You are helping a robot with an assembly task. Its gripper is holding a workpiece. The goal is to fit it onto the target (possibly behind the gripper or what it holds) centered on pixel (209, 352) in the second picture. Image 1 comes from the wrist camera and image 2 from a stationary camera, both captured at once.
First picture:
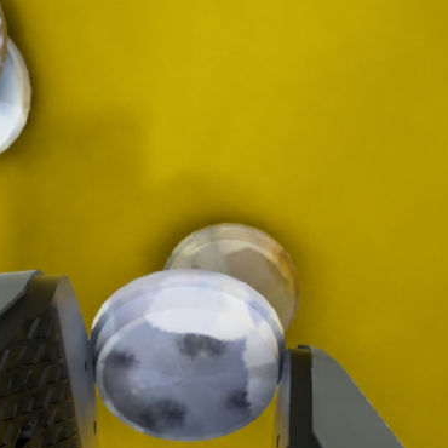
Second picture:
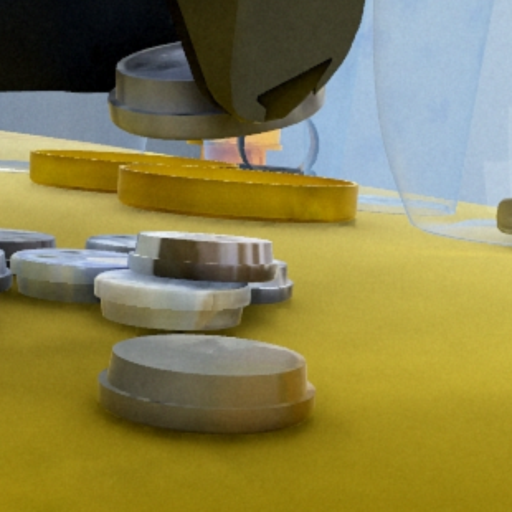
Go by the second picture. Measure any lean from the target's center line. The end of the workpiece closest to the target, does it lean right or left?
It leans right.
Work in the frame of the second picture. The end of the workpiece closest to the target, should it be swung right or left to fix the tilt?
It should be swung left.
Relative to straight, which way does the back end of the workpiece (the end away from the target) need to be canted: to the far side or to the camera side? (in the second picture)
Far side
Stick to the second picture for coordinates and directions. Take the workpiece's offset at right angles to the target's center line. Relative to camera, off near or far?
Far
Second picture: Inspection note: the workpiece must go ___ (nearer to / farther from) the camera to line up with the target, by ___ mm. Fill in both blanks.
Nearer to, 7.1 mm
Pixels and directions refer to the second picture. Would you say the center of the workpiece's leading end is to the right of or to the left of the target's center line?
Left
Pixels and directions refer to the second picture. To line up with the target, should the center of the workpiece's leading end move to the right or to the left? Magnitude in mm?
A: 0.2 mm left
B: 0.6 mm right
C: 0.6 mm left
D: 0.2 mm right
B
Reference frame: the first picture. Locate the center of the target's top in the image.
(229, 301)
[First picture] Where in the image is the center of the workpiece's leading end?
(186, 345)
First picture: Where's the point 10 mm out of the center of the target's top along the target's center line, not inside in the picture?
(228, 323)
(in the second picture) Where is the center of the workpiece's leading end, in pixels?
(219, 110)
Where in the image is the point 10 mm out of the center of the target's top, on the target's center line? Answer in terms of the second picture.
(214, 269)
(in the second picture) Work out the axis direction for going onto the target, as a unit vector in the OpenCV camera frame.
[-0.08, 0.98, 0.17]
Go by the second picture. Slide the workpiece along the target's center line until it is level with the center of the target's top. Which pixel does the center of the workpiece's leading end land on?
(205, 341)
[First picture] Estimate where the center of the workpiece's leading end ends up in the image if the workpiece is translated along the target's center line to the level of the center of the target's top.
(198, 276)
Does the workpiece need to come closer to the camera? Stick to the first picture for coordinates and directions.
No.
